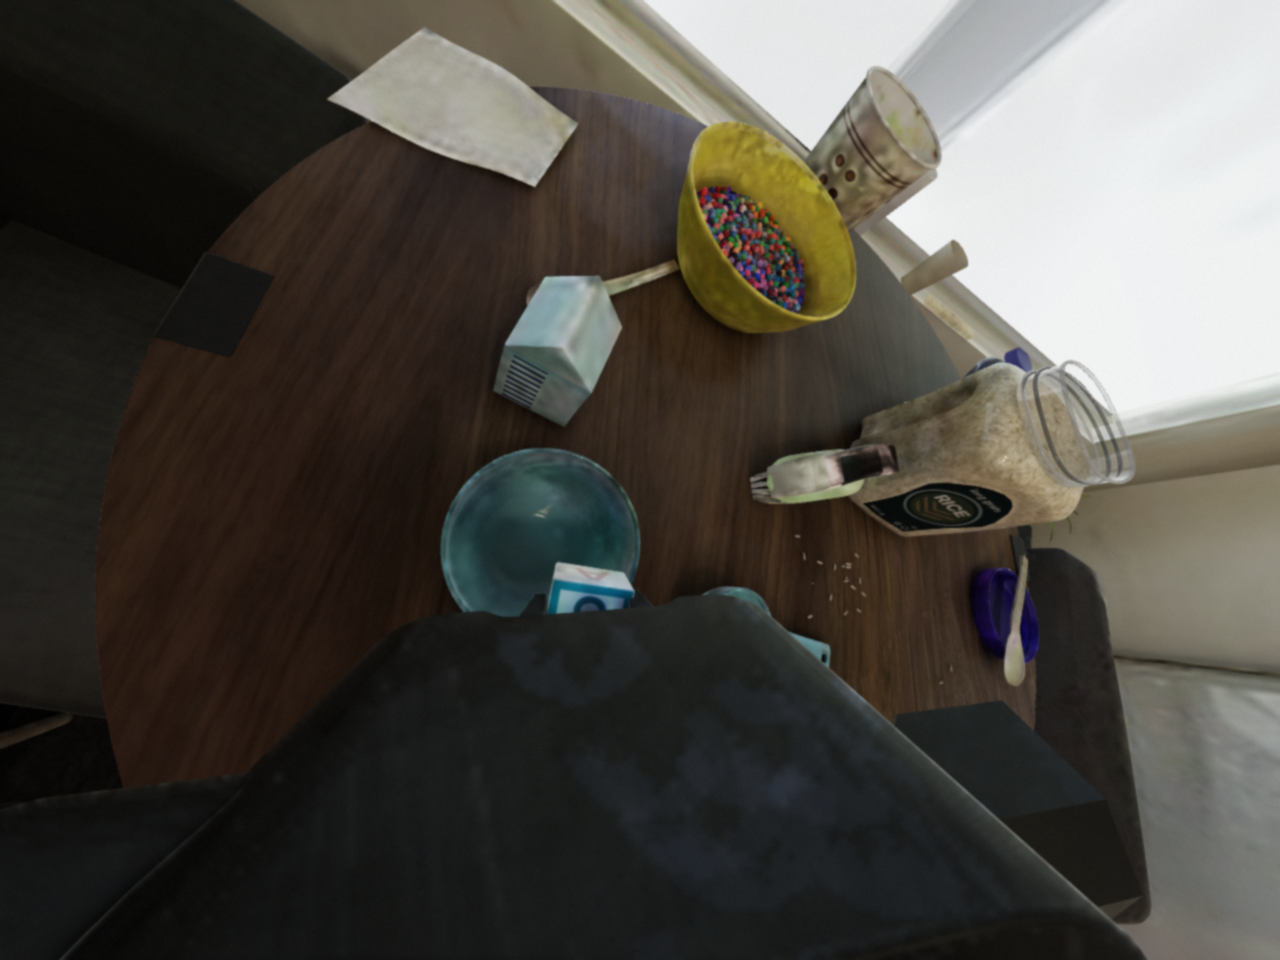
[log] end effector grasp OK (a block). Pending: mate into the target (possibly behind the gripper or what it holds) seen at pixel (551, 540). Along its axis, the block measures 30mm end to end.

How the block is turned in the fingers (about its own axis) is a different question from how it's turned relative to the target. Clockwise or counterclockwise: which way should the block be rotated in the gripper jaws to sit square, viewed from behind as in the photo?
Counterclockwise
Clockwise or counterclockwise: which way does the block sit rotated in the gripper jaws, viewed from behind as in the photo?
Clockwise
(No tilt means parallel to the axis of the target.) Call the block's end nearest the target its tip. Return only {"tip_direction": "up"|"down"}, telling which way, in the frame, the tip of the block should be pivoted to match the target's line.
{"tip_direction": "down"}
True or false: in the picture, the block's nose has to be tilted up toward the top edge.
False
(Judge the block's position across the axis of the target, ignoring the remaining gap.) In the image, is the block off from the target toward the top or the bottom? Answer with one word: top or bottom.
bottom
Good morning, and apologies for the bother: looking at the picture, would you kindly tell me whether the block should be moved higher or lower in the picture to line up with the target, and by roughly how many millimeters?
Higher, by 26 mm
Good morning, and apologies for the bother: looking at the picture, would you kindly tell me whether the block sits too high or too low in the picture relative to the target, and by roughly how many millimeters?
Too low, by 26 mm
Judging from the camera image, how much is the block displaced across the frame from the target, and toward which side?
13 mm toward the right
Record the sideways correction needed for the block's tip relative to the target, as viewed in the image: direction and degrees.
Left, 15°
